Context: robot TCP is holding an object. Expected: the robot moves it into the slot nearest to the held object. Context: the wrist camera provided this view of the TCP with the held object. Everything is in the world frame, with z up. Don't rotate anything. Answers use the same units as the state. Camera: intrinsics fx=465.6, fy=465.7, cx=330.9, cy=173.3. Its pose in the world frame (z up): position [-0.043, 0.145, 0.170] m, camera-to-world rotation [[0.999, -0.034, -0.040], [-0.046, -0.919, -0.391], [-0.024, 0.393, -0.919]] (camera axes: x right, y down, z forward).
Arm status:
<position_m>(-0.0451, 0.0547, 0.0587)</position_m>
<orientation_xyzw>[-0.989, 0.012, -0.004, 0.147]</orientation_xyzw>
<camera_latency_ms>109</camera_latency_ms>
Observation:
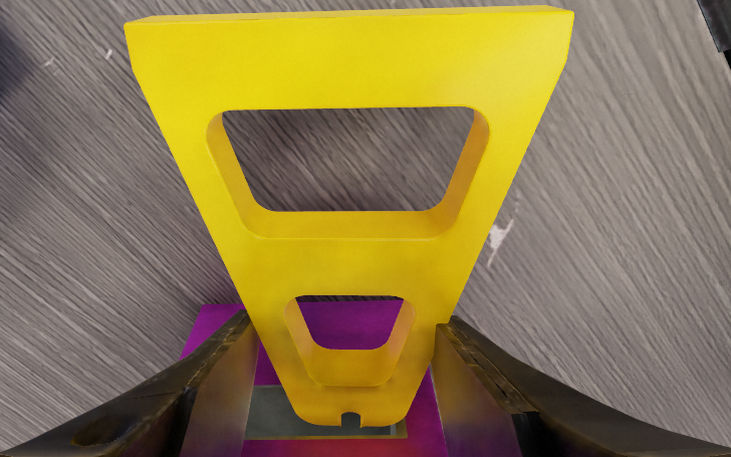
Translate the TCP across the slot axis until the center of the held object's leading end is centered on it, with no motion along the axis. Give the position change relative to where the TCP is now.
(-0.0131, 0.0000, -0.0006)
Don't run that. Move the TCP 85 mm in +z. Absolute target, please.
(-0.0451, 0.0547, 0.1437)
